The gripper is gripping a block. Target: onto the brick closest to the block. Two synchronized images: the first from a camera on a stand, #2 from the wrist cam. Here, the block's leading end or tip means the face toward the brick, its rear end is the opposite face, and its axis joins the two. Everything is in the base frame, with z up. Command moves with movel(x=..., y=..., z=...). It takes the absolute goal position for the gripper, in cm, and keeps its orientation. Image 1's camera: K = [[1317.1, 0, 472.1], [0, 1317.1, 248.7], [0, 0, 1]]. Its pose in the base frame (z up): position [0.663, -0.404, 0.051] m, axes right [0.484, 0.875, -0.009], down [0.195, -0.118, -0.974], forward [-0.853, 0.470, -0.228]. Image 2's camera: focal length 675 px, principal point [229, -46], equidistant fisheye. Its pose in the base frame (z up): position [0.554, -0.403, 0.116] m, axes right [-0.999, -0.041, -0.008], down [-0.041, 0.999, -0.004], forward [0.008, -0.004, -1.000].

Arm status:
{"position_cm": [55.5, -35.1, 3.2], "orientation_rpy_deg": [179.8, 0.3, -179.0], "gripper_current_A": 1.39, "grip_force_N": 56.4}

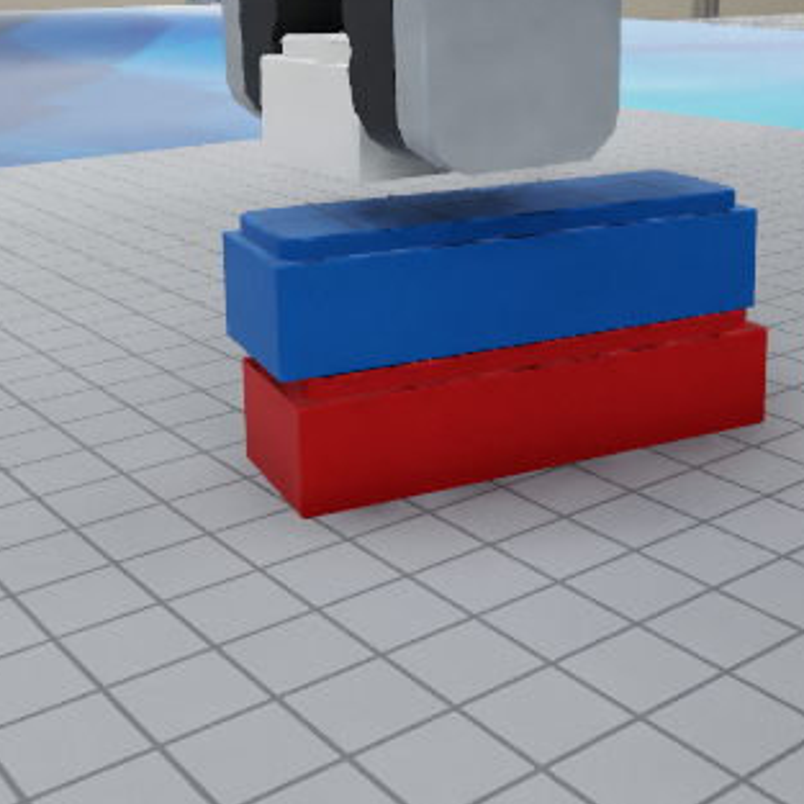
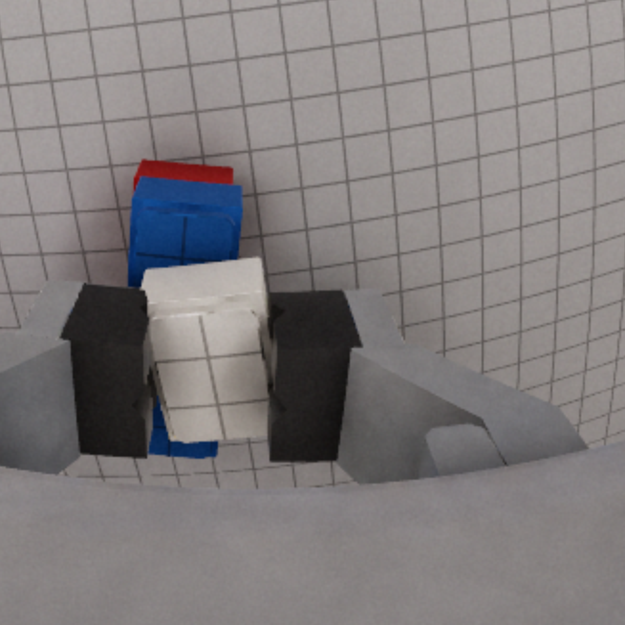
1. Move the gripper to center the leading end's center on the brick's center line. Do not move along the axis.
movel(x=56.1, y=-34.6, z=3.2)
